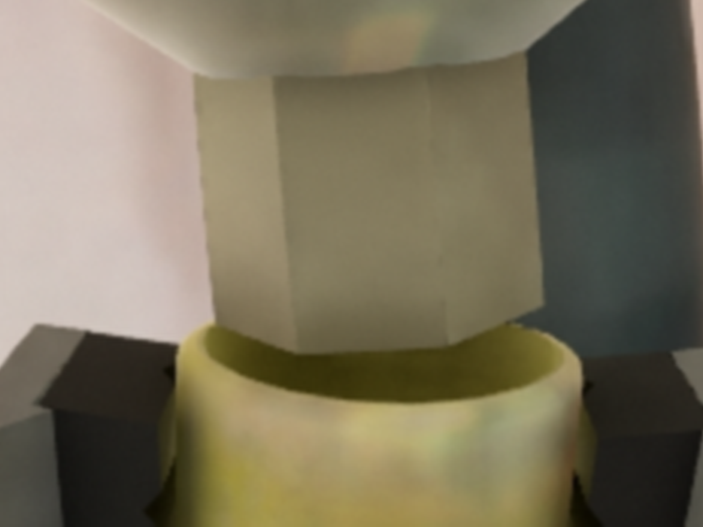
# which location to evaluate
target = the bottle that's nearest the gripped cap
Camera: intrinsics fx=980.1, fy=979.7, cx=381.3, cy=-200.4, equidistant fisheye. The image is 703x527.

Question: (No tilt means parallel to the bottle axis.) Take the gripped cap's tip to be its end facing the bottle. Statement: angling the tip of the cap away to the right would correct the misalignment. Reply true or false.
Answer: false
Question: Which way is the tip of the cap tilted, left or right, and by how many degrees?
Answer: Right, 7 degrees
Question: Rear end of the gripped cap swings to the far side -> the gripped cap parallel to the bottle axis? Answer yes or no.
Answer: Yes
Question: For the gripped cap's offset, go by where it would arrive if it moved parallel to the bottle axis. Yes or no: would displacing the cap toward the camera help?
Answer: No
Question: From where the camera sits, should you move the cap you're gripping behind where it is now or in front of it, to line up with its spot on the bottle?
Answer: Behind
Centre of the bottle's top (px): (381, 300)
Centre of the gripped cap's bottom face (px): (380, 346)
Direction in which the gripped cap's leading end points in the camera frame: [0.05, -0.96, 0.28]
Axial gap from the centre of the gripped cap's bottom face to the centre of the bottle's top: 3.8 mm
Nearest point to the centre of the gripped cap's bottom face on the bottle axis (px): (385, 340)
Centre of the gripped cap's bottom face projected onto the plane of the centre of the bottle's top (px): (377, 306)
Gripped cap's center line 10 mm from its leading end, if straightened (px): (390, 449)
